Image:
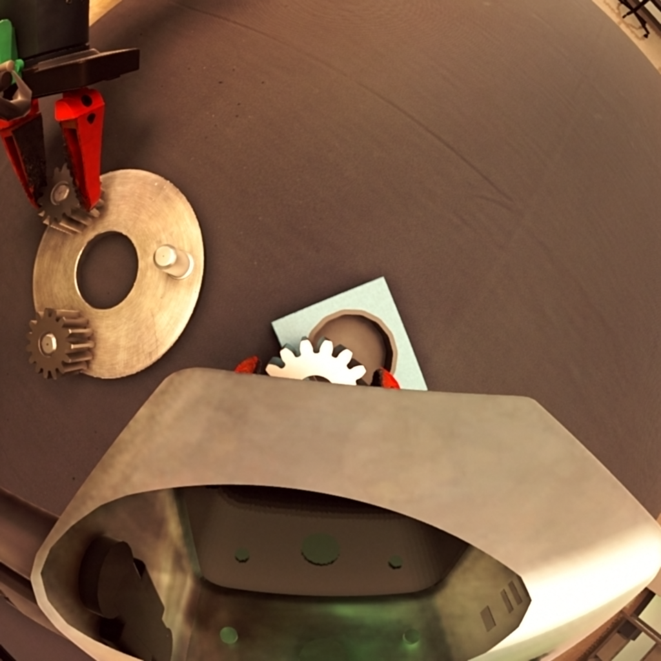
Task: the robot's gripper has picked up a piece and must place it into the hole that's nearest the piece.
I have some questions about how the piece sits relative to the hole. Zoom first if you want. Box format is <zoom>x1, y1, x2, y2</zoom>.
<zoom>160, 230, 430, 500</zoom>
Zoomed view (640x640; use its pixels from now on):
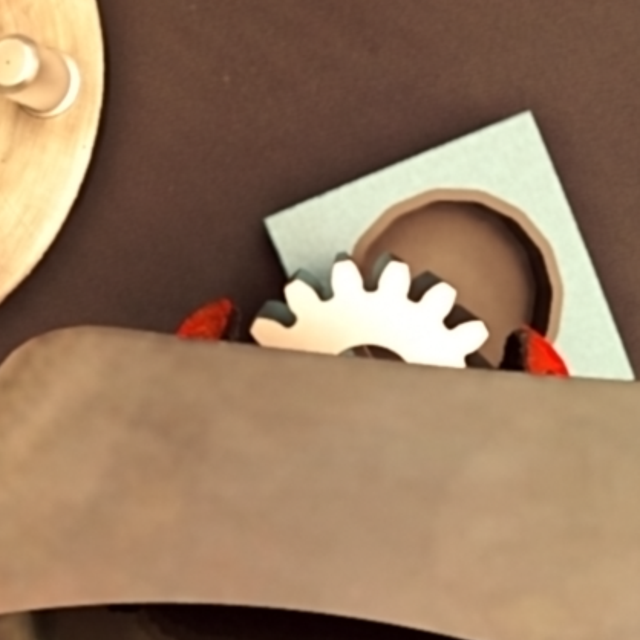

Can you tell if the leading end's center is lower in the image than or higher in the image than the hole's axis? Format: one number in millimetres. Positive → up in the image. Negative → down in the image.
-9.1
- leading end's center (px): (362, 362)
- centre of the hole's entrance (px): (454, 301)
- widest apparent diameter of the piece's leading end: 223 px
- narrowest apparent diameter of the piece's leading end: 217 px
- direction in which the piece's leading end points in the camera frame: [-0.09, -0.03, 1.00]
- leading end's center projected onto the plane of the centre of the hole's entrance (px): (357, 343)
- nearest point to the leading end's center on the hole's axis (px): (475, 313)
